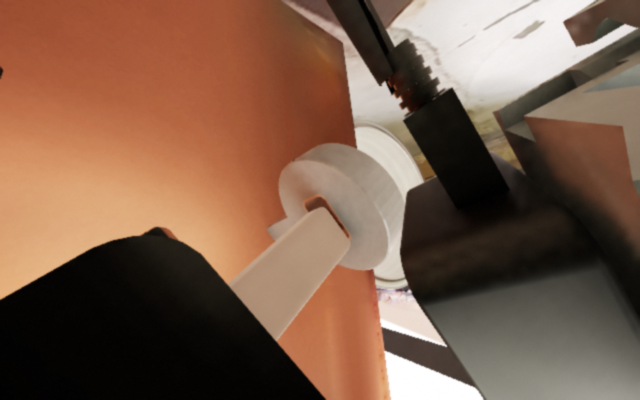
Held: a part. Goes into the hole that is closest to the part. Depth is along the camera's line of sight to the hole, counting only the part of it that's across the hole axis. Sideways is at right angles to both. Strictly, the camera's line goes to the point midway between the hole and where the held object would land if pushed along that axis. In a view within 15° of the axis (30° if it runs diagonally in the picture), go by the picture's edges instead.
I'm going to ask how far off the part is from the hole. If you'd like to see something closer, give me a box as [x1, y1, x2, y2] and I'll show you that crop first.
[190, 160, 380, 350]
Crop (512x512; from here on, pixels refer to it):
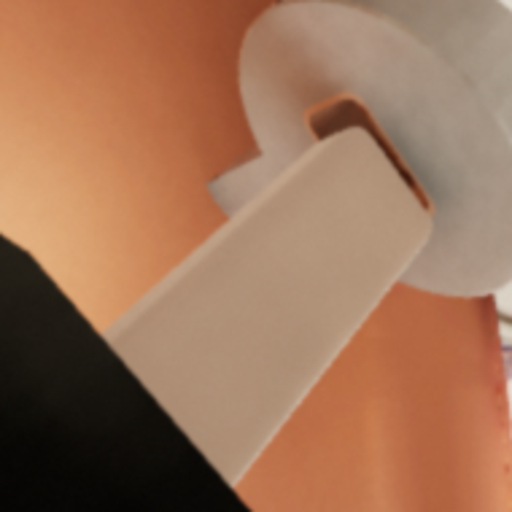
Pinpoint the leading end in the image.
x=379, y=179
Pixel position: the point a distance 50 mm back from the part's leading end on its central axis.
x=202, y=367
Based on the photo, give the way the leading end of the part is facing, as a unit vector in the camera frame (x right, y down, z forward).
[0.60, -0.53, 0.60]
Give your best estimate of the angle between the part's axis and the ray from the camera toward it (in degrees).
56°
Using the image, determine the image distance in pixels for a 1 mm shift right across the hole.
4.6
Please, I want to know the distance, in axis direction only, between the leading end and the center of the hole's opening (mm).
2 mm
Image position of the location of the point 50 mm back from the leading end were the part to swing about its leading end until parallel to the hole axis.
x=200, y=367
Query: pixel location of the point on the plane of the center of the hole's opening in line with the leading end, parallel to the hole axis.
x=384, y=173
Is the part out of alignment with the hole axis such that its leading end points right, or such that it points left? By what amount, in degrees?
0°
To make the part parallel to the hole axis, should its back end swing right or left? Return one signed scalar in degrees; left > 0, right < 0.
0
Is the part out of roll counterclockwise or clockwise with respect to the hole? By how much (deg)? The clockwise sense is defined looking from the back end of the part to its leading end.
counterclockwise, 2°
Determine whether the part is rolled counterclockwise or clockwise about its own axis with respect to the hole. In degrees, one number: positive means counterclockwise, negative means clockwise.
2
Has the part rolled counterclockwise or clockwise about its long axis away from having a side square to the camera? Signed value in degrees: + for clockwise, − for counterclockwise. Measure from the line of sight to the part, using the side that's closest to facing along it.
18
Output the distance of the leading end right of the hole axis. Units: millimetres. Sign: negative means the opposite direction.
5
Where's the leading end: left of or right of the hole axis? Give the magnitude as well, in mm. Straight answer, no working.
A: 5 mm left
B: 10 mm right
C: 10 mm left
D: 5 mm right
D
